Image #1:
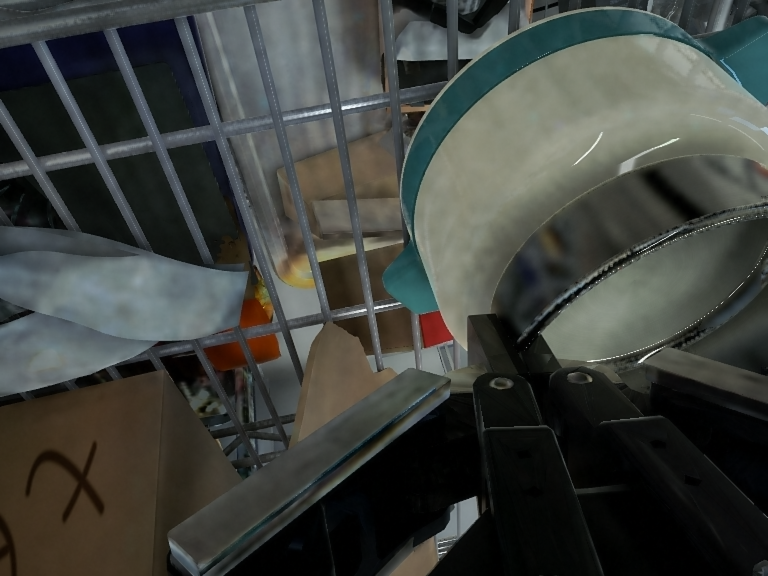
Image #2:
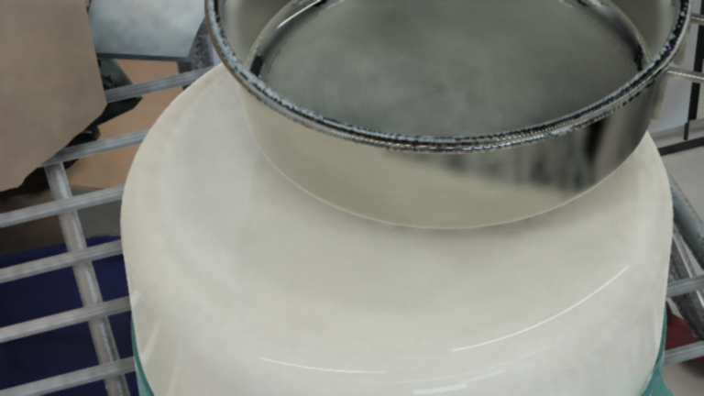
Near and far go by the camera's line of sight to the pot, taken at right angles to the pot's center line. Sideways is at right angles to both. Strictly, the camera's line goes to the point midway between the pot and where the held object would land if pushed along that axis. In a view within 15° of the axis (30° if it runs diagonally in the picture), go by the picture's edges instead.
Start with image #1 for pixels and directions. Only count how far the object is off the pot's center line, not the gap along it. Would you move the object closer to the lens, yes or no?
No
